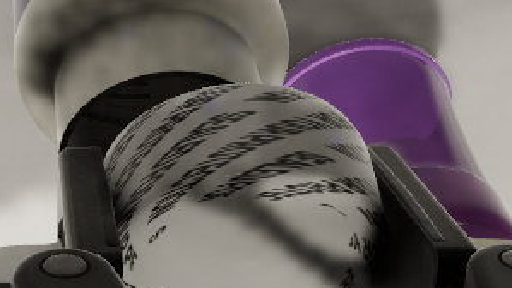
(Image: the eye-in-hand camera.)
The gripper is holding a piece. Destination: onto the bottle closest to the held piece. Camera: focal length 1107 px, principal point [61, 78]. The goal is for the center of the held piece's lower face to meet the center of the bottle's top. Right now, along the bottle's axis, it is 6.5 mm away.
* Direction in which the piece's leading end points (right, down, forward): [-0.03, -0.72, 0.69]
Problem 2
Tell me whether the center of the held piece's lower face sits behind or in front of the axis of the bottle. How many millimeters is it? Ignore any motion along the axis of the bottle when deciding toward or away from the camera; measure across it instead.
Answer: In front, 1 mm
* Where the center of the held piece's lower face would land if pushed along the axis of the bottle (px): [223, 140]
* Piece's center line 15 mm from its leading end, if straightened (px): [247, 247]
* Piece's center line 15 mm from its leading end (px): [244, 254]
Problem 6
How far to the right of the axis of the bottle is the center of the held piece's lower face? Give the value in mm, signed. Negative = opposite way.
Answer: +9
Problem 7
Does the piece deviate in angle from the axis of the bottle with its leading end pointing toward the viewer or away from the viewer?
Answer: Toward
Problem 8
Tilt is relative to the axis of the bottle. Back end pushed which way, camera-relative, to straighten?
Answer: Toward the camera.
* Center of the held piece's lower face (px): [230, 170]
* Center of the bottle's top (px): [166, 154]
